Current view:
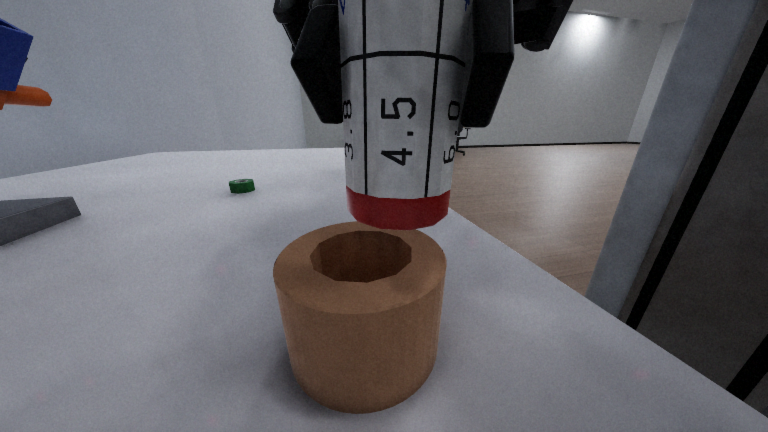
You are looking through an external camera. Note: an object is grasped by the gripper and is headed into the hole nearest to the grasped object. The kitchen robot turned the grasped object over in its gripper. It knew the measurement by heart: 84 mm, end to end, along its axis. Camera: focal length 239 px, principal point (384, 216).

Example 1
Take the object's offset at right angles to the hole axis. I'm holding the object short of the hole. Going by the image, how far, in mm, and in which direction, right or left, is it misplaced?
11.5 mm, right

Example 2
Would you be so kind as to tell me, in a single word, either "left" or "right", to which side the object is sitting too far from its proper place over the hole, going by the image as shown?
right
